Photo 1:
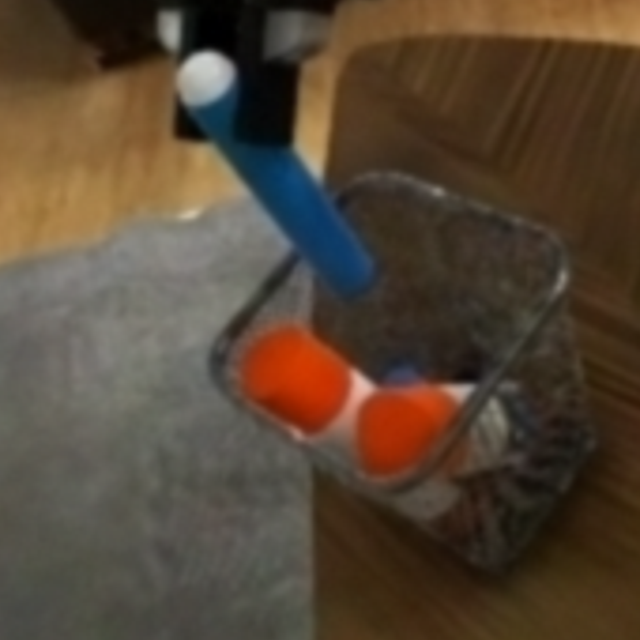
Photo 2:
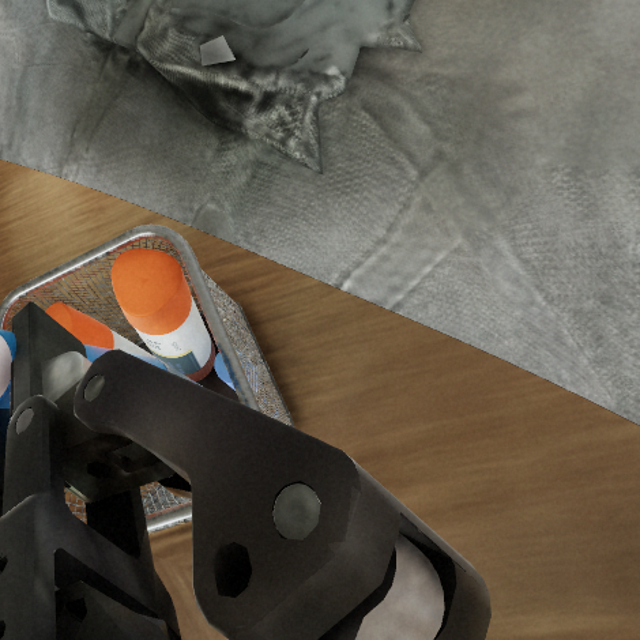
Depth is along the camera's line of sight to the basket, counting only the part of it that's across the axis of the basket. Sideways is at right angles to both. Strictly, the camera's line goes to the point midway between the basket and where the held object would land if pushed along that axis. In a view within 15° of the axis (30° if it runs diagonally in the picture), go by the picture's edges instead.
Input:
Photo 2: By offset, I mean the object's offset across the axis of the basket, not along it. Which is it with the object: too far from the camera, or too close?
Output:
Too close to the camera, 17.1 mm.
